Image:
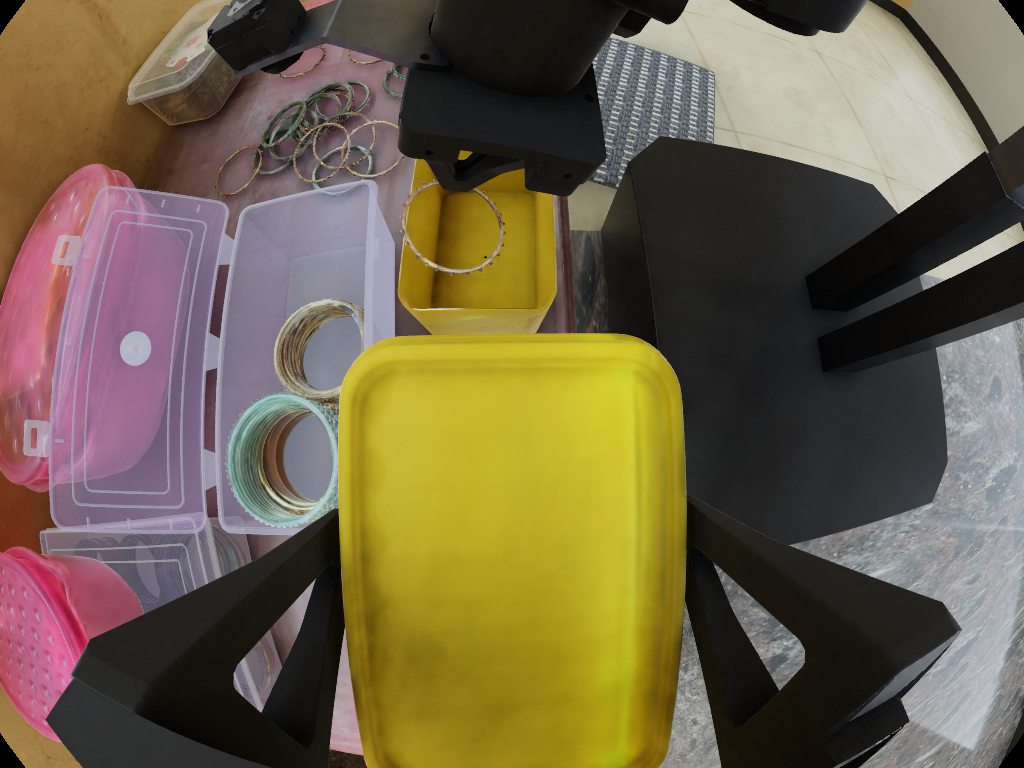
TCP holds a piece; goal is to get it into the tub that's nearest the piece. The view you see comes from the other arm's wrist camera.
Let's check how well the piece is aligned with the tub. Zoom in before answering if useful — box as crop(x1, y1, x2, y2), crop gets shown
crop(200, 0, 680, 480)
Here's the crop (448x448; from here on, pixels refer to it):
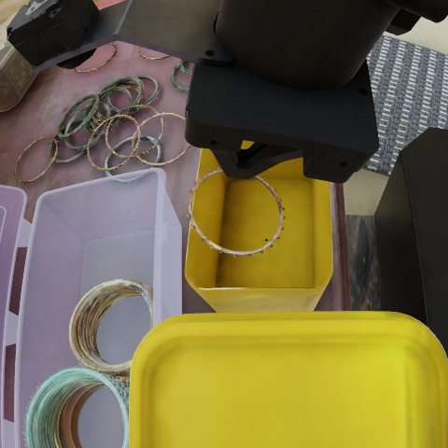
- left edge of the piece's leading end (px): (185, 211)
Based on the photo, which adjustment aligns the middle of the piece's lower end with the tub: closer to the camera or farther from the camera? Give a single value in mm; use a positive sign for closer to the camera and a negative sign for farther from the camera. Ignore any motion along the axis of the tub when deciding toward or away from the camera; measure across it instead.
-16.6
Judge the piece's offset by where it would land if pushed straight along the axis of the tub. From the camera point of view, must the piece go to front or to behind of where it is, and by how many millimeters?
To behind, 16.6 mm
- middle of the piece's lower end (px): (236, 210)
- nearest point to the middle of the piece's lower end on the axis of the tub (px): (260, 182)
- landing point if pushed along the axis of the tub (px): (238, 220)
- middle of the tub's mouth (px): (261, 193)
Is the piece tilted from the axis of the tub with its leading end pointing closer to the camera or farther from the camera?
farther
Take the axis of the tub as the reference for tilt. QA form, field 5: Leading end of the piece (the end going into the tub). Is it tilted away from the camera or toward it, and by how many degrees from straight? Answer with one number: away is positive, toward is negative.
7°
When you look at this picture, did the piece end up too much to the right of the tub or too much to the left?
left
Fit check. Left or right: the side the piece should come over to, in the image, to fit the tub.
Right
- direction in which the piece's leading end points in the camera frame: [-0.41, 0.11, 0.90]
